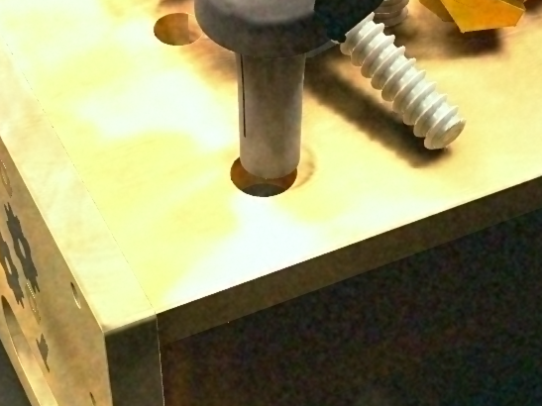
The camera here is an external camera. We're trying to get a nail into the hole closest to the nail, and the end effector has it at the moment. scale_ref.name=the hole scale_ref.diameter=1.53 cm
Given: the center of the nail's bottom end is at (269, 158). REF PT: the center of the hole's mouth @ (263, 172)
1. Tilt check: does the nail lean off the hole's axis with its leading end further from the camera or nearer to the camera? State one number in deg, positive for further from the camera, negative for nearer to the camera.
-0.8

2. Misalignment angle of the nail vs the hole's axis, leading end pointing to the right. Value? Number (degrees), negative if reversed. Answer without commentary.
-0.5

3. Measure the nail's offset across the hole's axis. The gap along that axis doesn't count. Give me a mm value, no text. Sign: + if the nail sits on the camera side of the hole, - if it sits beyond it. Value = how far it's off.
-4.0

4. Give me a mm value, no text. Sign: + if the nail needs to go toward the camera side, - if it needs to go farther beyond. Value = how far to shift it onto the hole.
4.0
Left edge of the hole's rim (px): (230, 173)
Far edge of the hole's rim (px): (263, 149)
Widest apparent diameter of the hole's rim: 66 px
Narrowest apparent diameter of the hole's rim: 47 px
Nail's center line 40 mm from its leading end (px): (270, 26)
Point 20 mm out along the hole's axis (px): (262, 110)
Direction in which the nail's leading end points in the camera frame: [-0.01, 0.70, 0.72]

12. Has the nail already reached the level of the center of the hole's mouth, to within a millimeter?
Yes
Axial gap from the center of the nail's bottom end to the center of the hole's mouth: 0.7 mm
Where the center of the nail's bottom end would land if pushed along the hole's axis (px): (270, 160)
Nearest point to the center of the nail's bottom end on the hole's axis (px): (263, 170)
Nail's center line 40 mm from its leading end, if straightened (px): (268, 28)
